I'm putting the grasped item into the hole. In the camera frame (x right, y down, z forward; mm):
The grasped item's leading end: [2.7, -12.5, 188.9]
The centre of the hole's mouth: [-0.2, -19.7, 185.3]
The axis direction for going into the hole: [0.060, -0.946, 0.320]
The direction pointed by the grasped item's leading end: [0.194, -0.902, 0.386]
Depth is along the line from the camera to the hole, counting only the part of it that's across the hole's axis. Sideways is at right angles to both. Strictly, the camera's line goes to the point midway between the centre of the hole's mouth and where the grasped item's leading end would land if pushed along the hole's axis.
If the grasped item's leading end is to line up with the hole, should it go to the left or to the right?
Left
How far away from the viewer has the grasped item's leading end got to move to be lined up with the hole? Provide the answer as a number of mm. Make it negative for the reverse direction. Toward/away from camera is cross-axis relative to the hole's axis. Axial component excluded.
-6
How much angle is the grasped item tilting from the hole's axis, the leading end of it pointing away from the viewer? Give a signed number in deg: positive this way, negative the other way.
4
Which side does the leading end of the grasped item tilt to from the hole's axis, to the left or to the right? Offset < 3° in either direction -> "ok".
Right
